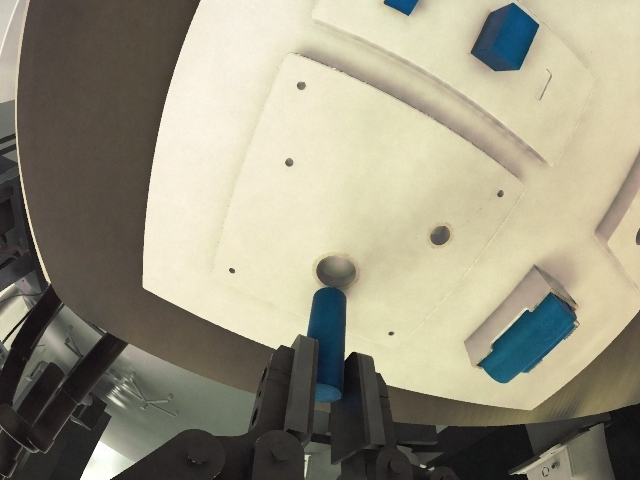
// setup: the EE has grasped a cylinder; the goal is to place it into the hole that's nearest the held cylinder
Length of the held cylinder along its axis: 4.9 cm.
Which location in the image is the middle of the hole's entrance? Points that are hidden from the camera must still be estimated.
(336, 272)
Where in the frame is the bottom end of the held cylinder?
(329, 299)
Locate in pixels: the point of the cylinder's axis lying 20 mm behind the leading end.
(326, 332)
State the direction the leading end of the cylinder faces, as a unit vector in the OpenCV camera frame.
[0.09, -0.51, 0.85]
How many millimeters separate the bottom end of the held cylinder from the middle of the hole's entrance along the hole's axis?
5.7 mm
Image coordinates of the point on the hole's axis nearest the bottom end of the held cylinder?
(335, 279)
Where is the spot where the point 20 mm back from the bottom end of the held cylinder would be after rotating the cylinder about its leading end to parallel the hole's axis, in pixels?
(326, 330)
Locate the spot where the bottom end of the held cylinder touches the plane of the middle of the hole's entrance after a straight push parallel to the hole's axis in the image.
(330, 291)
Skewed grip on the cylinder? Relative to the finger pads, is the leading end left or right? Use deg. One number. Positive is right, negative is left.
1
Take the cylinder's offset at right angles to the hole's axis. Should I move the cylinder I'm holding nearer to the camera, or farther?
I should move it nearer.
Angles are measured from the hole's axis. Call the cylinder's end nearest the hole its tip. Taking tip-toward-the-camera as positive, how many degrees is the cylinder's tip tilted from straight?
2 degrees
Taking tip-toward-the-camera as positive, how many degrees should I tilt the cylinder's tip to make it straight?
-2 degrees
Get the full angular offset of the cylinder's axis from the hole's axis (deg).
2
